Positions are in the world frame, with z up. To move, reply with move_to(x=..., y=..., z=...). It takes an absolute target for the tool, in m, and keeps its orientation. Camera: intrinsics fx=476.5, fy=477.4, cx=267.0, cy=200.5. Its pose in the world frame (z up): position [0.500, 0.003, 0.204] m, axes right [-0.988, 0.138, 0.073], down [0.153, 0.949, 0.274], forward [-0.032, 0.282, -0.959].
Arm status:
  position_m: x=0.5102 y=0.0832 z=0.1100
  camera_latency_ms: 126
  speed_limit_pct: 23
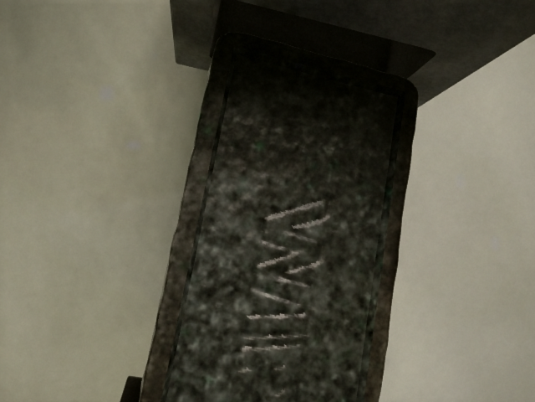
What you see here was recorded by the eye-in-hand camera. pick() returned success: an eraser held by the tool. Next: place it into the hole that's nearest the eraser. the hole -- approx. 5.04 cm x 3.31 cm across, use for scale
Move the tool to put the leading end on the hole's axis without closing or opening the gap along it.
move_to(x=0.5098, y=0.0813, z=0.1146)
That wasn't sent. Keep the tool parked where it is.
move_to(x=0.5102, y=0.0832, z=0.1100)
